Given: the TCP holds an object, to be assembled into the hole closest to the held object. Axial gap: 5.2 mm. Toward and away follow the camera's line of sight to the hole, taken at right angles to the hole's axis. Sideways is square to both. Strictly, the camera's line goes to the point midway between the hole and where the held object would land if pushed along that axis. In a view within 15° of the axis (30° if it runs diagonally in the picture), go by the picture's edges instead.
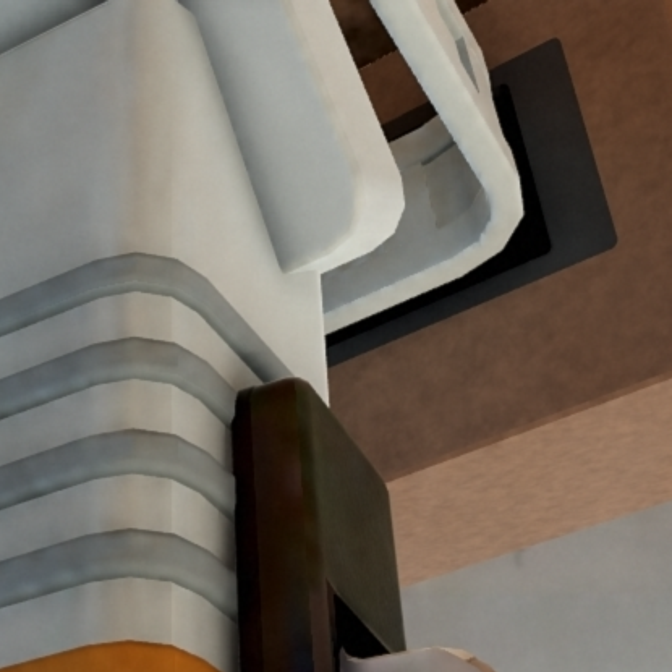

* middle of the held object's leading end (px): (292, 278)
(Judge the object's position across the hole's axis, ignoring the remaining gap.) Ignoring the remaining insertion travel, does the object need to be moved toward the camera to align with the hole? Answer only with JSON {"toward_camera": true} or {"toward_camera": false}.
{"toward_camera": false}
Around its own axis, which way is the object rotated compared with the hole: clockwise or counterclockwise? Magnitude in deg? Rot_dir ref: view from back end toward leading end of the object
counterclockwise, 4 degrees
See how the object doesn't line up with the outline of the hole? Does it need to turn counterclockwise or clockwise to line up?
clockwise
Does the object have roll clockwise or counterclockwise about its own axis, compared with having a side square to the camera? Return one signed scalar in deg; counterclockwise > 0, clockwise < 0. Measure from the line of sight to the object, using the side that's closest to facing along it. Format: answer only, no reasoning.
-22
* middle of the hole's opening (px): (294, 273)
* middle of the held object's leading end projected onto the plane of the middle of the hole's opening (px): (309, 291)
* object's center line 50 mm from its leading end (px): (112, 60)
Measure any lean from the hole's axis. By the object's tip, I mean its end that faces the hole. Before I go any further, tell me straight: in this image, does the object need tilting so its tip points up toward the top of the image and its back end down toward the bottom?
Yes
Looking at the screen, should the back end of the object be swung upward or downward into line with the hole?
downward
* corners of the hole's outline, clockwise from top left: (89, 290), (507, 81), (553, 251), (106, 443)
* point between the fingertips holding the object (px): (135, 484)
